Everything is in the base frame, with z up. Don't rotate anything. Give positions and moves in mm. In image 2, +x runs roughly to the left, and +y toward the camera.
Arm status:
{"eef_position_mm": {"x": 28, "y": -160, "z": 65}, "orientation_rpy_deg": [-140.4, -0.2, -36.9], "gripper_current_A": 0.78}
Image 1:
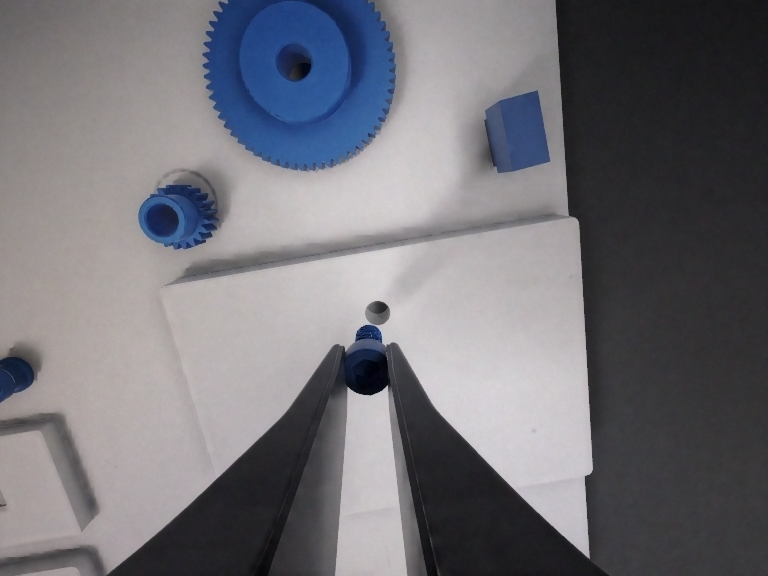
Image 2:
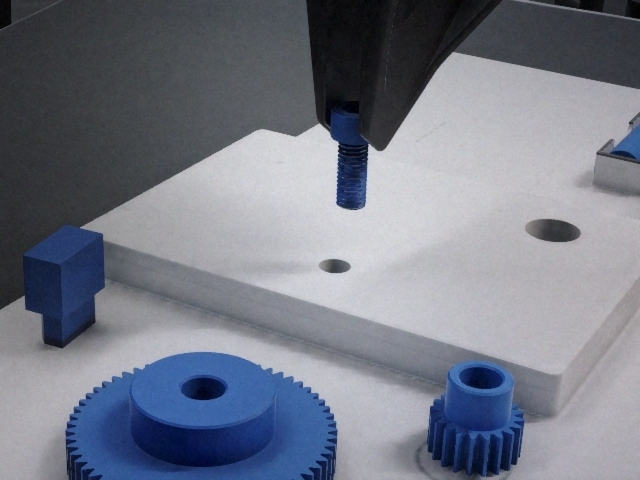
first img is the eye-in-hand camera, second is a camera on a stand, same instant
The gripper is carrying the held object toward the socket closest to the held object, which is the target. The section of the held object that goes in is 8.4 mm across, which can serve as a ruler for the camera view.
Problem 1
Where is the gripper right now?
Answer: {"x": 28, "y": -160, "z": 65}

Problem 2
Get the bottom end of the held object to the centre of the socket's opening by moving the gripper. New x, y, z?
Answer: {"x": 32, "y": -160, "z": 46}

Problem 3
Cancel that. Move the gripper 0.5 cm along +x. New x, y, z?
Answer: {"x": 33, "y": -160, "z": 65}
